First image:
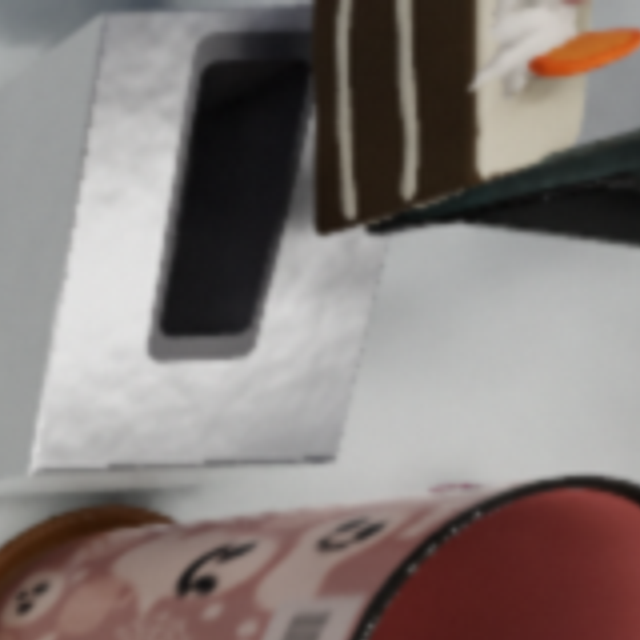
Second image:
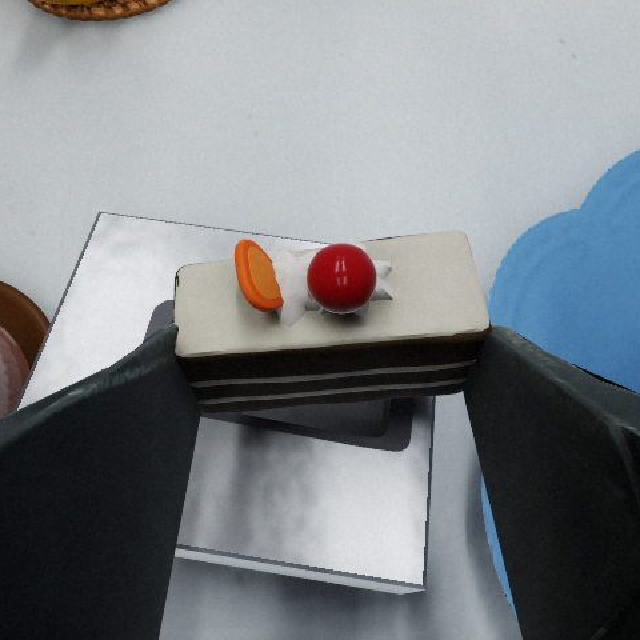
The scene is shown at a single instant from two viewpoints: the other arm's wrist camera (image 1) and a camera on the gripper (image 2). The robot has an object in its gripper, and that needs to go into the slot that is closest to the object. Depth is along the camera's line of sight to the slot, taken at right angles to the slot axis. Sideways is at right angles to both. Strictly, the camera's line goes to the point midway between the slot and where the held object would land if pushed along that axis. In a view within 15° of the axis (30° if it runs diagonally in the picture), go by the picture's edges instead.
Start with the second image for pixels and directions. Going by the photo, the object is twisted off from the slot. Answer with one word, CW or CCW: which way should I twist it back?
CW
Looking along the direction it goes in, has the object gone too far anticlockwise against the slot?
Yes
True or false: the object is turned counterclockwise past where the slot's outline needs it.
True
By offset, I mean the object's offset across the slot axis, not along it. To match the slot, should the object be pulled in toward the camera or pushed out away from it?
Pushed out
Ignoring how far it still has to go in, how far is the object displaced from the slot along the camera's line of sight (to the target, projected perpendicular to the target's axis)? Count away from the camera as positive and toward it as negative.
-6.5 mm
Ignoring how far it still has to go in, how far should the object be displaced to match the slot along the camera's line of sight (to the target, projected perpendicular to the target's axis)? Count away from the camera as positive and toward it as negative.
+6.5 mm
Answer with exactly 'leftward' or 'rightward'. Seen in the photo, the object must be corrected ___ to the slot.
leftward
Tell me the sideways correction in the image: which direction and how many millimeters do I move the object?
Left, 14.3 mm
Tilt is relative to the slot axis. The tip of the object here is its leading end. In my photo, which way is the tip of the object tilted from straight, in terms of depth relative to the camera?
Toward the camera
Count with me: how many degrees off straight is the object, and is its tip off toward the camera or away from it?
3 degrees, toward the camera.
